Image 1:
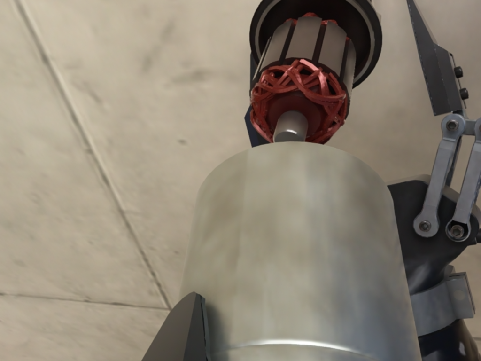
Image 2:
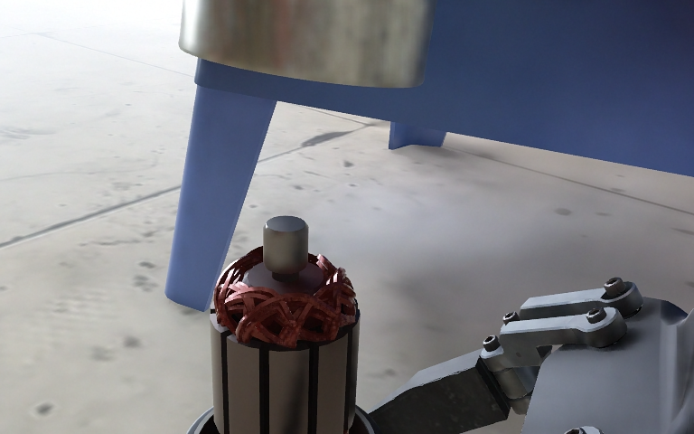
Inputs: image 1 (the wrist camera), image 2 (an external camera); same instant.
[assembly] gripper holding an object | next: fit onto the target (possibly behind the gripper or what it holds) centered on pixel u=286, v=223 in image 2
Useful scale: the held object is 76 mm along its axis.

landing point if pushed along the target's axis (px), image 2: (300, 211)
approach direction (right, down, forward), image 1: [0.23, -0.68, 0.70]
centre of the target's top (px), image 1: (288, 142)
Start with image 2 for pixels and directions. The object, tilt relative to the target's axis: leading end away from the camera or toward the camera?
toward
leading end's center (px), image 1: (292, 217)
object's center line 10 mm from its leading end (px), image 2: (308, 20)
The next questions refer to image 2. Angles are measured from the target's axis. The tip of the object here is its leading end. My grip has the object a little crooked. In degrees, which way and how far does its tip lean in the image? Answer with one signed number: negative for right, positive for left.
7°
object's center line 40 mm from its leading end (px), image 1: (291, 337)
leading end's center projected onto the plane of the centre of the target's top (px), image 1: (309, 136)
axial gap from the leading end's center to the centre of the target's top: 39.2 mm
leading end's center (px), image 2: (302, 63)
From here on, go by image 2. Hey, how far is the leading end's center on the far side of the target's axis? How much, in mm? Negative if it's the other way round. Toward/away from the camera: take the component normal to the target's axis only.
7.5
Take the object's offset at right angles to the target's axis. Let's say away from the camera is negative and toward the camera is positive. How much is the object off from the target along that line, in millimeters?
-7.5 mm
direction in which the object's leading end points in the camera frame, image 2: [-0.15, 0.94, 0.30]
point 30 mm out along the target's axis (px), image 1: (273, 200)
